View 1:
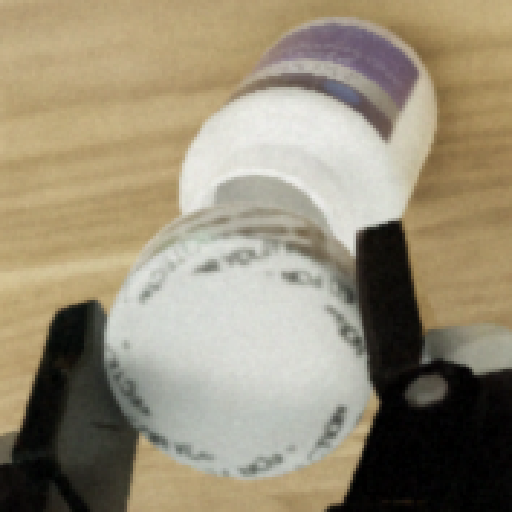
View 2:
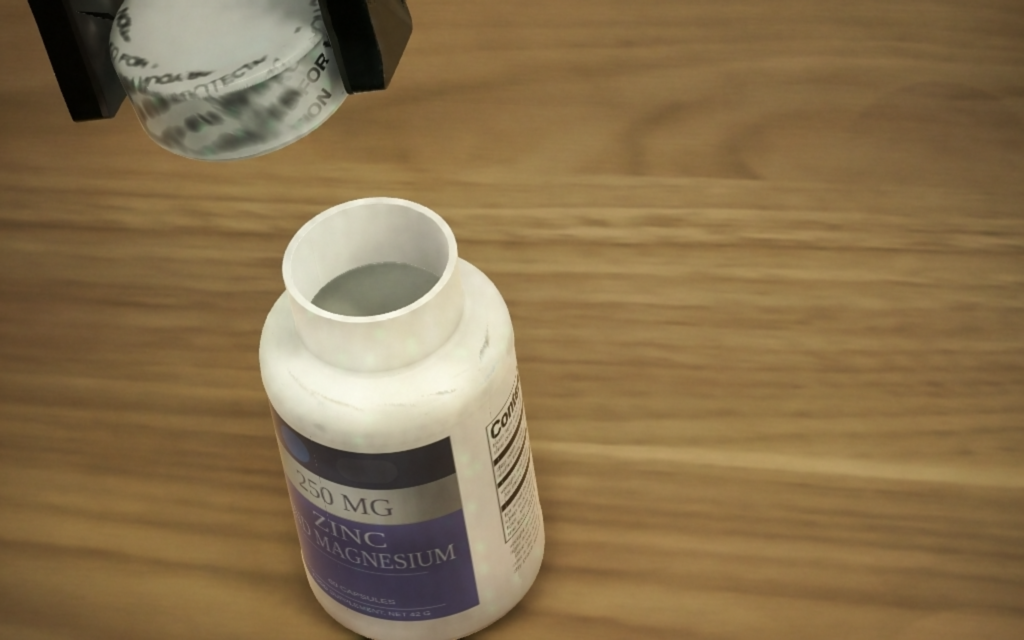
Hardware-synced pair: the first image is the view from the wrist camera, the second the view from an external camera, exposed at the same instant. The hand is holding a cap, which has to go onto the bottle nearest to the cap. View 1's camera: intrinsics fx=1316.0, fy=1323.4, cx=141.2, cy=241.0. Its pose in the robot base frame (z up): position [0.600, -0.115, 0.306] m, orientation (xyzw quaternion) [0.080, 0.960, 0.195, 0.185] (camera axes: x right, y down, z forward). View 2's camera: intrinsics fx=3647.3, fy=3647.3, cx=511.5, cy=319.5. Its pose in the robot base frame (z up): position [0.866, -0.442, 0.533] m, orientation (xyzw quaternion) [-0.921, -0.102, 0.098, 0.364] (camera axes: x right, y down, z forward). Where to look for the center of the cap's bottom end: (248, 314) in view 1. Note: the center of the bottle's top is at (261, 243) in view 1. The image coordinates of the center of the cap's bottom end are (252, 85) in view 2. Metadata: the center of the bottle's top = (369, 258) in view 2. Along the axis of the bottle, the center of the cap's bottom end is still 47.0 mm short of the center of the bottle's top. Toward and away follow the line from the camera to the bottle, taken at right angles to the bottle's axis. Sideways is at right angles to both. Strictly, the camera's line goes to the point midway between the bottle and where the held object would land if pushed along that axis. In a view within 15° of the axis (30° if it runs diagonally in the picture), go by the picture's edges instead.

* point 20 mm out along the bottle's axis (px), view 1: (234, 288)
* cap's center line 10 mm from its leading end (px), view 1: (241, 343)
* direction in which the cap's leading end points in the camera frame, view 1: [0.18, -0.37, 0.91]
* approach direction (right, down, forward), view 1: [0.32, -0.40, 0.86]
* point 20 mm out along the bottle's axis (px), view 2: (353, 177)
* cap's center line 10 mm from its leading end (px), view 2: (233, 41)
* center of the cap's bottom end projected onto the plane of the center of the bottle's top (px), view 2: (294, 281)
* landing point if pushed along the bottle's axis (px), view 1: (312, 200)
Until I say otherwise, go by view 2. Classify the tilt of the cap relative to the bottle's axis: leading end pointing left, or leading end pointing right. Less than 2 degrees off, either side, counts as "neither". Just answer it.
right
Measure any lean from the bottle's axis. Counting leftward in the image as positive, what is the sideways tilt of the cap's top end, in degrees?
8°
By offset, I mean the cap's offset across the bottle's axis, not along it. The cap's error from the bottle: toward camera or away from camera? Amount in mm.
Toward camera, 2 mm.
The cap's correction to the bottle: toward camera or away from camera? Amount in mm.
Away from camera, 2 mm.
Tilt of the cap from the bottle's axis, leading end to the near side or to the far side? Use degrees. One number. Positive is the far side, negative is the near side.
-3
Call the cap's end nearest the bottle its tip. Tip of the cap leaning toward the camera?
Yes
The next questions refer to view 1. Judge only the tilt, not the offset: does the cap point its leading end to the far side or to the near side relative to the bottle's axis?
far side
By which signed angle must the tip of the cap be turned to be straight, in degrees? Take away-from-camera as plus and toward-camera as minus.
-6°
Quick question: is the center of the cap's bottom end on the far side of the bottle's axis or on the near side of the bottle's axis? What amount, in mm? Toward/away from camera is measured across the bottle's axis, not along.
13 mm to the near side
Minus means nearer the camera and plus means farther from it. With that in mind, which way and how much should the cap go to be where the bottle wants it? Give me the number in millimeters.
+13 mm
